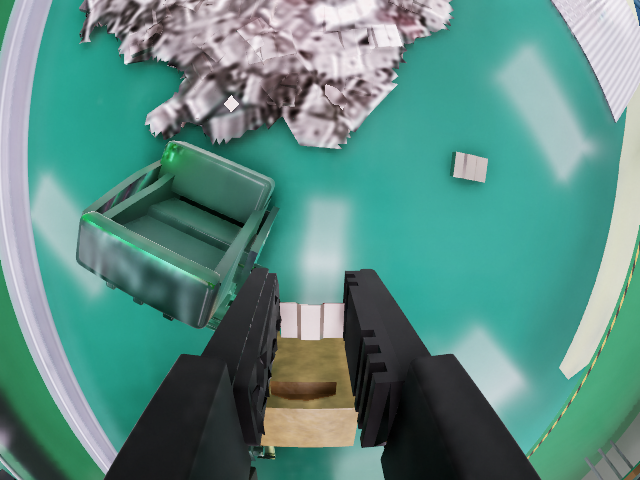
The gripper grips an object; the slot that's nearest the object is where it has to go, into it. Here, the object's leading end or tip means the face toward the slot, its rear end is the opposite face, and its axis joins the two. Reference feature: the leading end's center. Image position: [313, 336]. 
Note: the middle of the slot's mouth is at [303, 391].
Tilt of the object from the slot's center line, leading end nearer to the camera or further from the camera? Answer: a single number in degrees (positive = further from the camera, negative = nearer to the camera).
0
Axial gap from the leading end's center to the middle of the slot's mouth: 2.84 cm
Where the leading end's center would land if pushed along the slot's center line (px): [312, 408]
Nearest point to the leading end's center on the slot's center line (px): [302, 320]
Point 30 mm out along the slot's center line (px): [302, 315]
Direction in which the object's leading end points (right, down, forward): [-0.02, 0.96, 0.28]
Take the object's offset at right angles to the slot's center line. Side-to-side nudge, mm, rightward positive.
-3.0 mm
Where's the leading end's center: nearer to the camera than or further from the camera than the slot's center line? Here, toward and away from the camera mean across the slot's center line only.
Nearer
